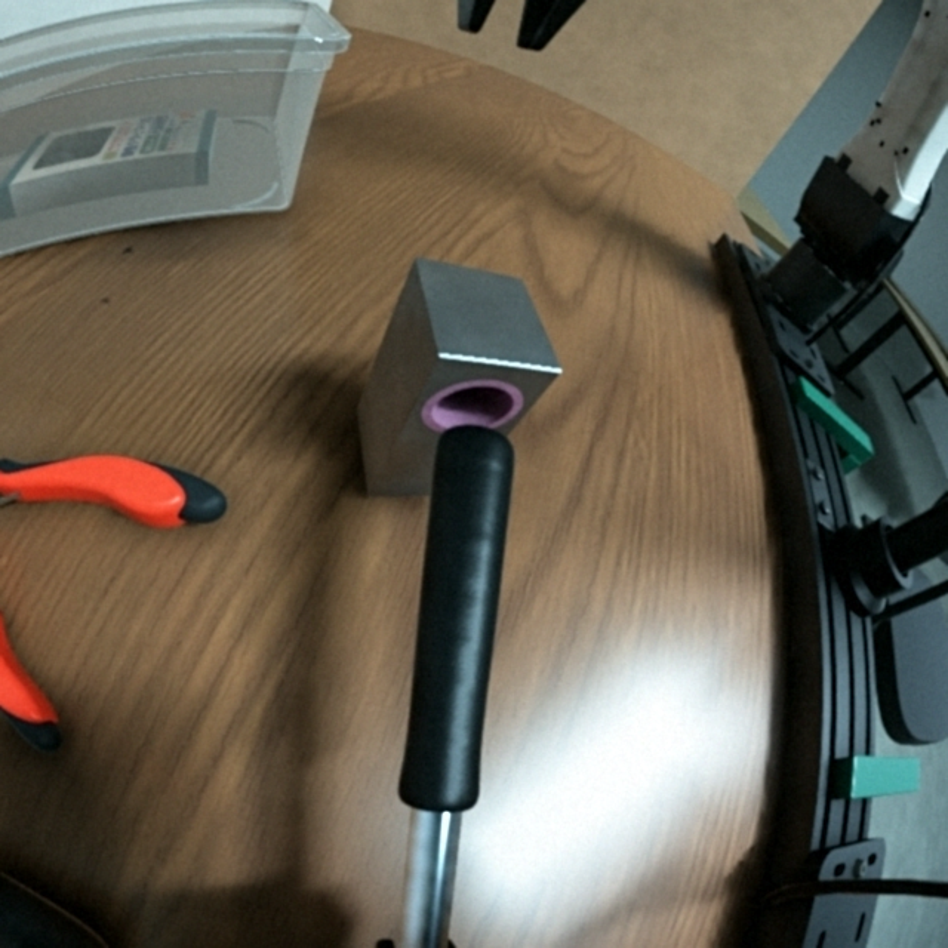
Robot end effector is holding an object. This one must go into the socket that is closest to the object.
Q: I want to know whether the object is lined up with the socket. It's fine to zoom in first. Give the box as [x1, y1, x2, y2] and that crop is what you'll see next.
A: [220, 270, 660, 710]
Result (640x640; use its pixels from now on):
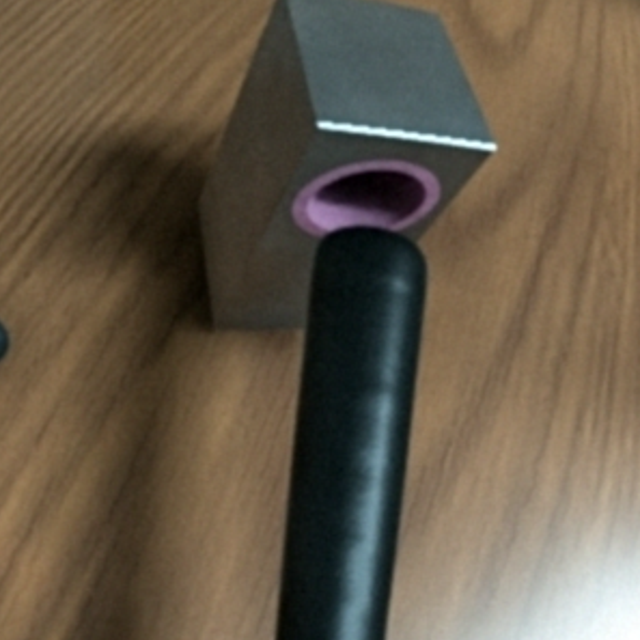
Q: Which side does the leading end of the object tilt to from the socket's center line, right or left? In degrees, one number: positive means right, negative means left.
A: 18
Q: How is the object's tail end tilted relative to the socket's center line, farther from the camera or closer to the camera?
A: closer
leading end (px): (373, 242)
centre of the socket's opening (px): (367, 202)
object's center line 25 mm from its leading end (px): (357, 384)
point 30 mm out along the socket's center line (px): (410, 363)
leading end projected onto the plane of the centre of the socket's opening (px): (363, 204)
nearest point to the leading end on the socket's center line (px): (377, 240)
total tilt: 18°
